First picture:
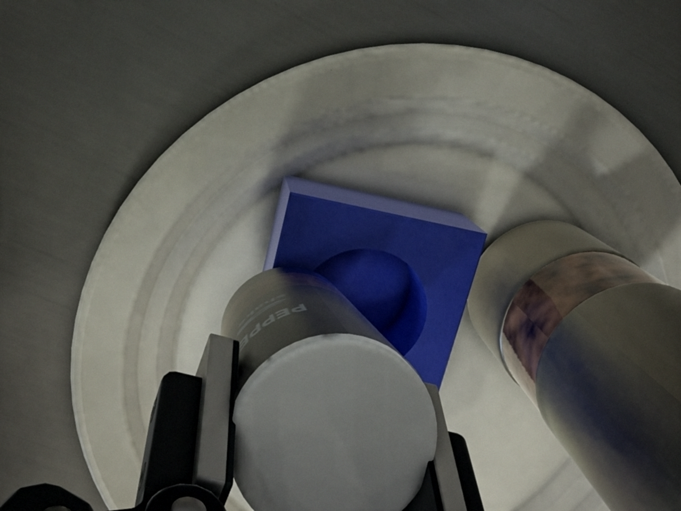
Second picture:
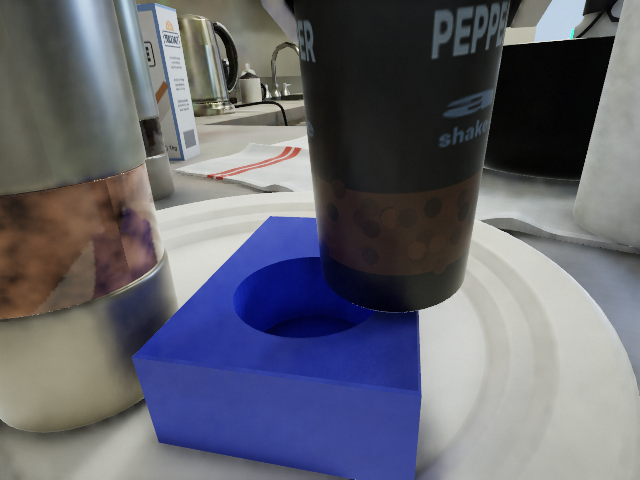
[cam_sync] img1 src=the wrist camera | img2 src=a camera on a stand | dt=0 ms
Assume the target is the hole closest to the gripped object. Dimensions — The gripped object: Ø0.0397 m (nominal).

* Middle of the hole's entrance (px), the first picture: (361, 312)
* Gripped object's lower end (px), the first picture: (286, 330)
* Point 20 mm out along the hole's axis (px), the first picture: (373, 338)
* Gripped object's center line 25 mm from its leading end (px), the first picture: (296, 352)
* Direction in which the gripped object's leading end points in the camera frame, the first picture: [-0.18, -0.13, 0.97]
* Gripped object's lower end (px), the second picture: (390, 265)
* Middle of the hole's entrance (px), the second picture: (308, 290)
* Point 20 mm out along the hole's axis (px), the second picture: (303, 224)
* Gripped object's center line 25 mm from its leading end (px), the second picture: (392, 185)
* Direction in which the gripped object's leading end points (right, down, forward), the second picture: [0.09, 0.83, 0.54]
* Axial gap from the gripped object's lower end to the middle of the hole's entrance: 5.4 mm
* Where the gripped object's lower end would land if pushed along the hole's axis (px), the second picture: (390, 281)
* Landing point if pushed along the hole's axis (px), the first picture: (285, 324)

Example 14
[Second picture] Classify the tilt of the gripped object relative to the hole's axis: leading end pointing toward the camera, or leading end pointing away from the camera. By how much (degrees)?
9° away

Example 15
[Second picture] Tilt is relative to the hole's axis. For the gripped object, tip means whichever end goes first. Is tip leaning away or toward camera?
away

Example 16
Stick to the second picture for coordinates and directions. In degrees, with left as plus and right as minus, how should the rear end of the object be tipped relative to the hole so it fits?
-2°

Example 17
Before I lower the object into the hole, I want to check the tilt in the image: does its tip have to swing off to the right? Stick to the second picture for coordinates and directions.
No

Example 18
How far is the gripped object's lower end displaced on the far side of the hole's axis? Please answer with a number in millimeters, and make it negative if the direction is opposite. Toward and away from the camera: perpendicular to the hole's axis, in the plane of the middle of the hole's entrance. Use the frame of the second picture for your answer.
4.5
